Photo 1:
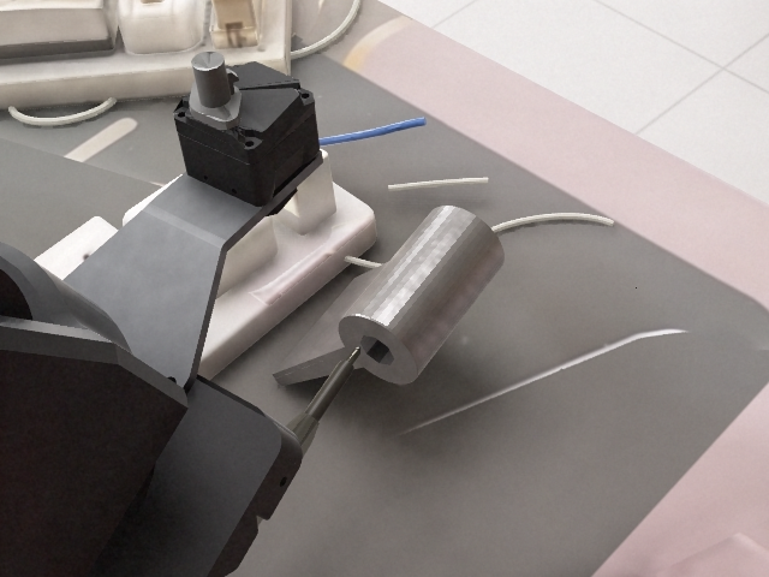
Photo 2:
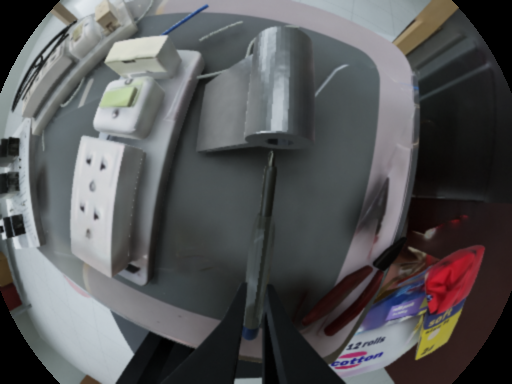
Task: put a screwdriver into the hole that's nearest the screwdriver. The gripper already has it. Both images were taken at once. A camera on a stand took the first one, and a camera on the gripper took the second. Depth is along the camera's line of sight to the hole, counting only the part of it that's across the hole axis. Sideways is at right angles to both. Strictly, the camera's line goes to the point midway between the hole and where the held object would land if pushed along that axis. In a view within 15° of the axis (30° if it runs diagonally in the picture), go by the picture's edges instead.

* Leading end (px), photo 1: (361, 344)
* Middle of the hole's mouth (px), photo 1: (376, 350)
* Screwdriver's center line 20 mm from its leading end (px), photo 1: (327, 393)
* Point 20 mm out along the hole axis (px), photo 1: (342, 393)
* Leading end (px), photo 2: (273, 147)
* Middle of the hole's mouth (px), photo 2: (279, 142)
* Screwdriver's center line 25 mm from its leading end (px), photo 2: (266, 204)
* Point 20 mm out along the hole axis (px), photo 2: (276, 186)
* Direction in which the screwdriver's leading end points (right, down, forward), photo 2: [0.10, -0.97, -0.24]
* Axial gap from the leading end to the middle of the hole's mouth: 4 mm
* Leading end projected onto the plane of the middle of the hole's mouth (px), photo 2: (273, 138)
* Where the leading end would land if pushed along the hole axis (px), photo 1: (367, 336)
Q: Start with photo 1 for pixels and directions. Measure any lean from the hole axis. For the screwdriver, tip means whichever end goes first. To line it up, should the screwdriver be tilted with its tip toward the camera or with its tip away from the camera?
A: Tilt it 10° with its tip away from the camera.
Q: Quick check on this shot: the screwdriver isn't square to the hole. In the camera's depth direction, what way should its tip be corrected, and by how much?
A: Away from the camera, 10°
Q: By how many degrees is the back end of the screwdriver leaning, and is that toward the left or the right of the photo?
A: 4°, toward the right.
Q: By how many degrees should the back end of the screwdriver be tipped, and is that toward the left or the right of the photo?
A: 4°, toward the left.
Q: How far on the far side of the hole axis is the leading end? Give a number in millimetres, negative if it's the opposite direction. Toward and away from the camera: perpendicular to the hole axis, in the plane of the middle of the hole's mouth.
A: -3
